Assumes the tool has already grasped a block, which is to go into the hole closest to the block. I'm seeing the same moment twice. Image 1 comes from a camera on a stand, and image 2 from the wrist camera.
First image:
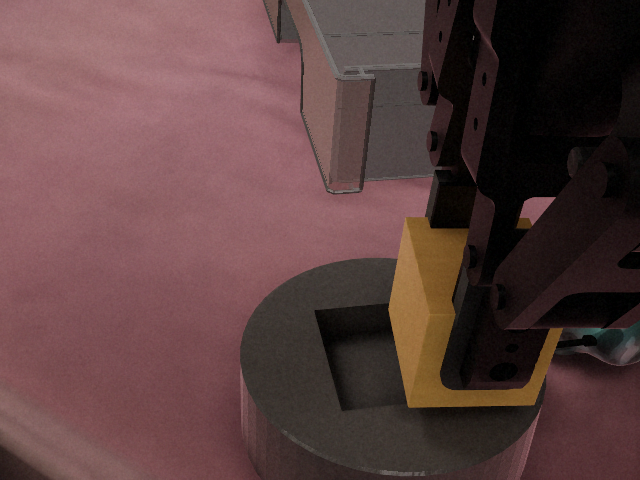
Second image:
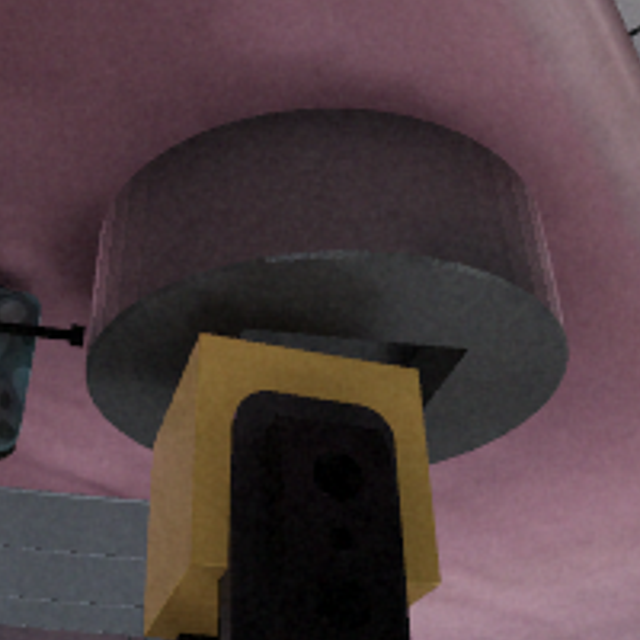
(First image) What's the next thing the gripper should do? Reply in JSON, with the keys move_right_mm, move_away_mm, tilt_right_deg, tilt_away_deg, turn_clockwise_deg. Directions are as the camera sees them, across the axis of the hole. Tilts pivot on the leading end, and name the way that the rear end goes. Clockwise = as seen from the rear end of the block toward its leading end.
{"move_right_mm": -17.6, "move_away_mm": 9.2, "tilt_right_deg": -3, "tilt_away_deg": 3, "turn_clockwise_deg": -6}
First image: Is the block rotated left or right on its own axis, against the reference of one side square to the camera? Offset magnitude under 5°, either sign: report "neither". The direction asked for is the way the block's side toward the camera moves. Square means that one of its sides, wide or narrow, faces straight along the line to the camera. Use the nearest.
Right
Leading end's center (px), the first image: (457, 355)
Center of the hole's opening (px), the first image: (392, 350)
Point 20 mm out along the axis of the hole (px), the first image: (399, 296)
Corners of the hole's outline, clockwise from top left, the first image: (314, 310), (436, 298), (479, 395), (341, 411)
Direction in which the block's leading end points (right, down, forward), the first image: [-0.08, 0.75, 0.65]
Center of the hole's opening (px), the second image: (328, 394)
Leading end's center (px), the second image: (276, 409)
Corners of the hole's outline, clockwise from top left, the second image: (242, 328), (469, 348), (394, 444), (207, 432)
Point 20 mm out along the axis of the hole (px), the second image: (334, 500)
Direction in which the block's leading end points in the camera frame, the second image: [-0.05, -0.77, 0.64]
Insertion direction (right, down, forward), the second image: [-0.06, -0.81, 0.58]
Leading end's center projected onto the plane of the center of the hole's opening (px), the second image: (275, 347)
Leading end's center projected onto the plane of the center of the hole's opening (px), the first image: (452, 384)
